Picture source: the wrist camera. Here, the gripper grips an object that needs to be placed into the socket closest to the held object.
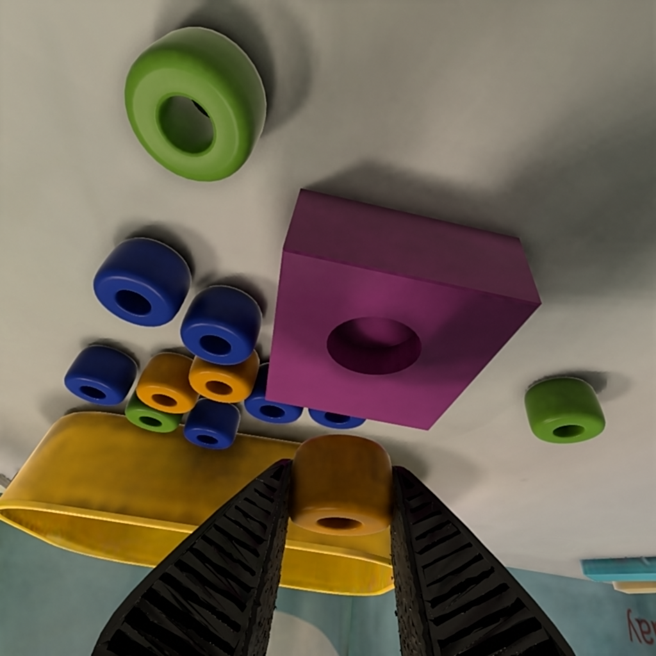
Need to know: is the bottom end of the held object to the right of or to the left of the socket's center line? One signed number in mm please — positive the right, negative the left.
-7
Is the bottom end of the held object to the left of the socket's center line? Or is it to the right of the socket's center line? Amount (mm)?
7 mm left
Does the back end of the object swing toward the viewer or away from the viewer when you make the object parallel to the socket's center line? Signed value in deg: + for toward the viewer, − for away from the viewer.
0
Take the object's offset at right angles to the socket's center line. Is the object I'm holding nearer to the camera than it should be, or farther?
It's farther than it should be.
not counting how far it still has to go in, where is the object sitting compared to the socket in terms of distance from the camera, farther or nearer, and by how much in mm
farther, 14 mm
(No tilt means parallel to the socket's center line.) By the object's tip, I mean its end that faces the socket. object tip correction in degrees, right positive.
3
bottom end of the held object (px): (342, 452)
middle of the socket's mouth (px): (373, 348)
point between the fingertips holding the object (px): (341, 467)
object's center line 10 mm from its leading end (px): (340, 487)
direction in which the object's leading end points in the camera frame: [0.06, -0.75, 0.65]
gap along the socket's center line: 28 mm
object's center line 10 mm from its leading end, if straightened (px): (339, 487)
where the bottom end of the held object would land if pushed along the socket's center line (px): (349, 371)
